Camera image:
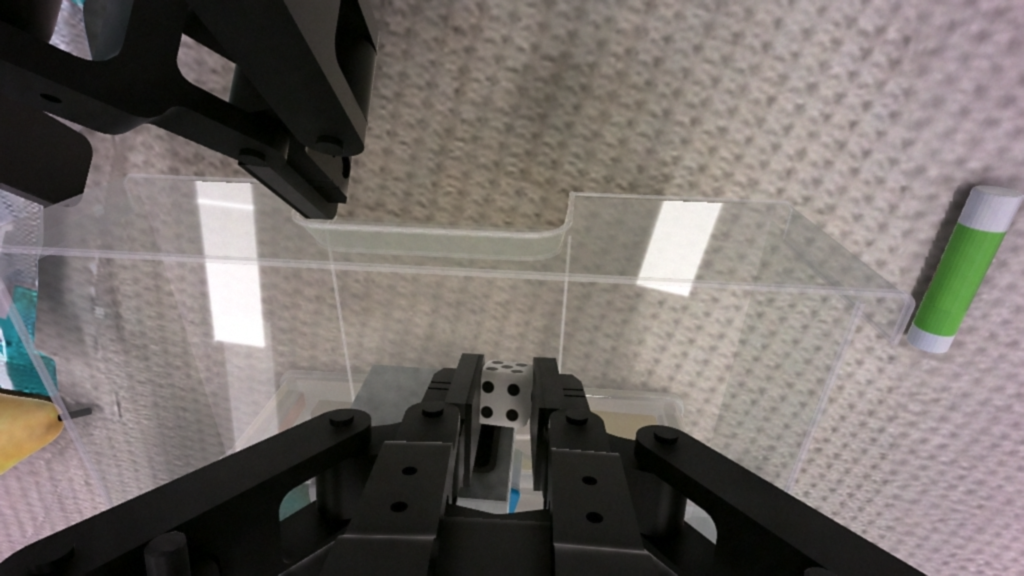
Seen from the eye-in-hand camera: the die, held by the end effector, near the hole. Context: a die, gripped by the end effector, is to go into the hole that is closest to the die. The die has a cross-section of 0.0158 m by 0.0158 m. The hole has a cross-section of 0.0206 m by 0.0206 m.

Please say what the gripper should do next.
Tilt the die's rear end 2.4° left and 21.1° toward the camera, pivoting on its leading end. Turn it 7.5° counterclockwise, as seen from its rear end. Move the die 14 mm left and 2 mm toward the camera. Then push it straight in.
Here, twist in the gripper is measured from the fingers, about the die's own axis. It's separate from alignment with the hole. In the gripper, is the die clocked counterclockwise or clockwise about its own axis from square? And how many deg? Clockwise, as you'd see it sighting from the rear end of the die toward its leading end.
clockwise, 10.2°
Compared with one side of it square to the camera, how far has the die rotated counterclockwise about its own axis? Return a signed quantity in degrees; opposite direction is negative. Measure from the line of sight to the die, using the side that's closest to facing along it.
-10.8
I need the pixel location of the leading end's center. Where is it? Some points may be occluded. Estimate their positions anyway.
x=504, y=418
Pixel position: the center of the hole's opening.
x=458, y=439
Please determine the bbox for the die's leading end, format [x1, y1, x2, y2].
[472, 406, 533, 431]
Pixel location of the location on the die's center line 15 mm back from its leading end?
x=506, y=369
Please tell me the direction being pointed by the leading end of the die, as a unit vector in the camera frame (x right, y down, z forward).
[-0.05, 0.99, 0.12]
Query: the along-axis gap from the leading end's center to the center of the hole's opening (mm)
6 mm
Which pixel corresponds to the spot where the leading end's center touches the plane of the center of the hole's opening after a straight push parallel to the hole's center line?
x=504, y=432
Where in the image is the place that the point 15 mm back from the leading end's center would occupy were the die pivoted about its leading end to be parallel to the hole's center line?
x=505, y=378
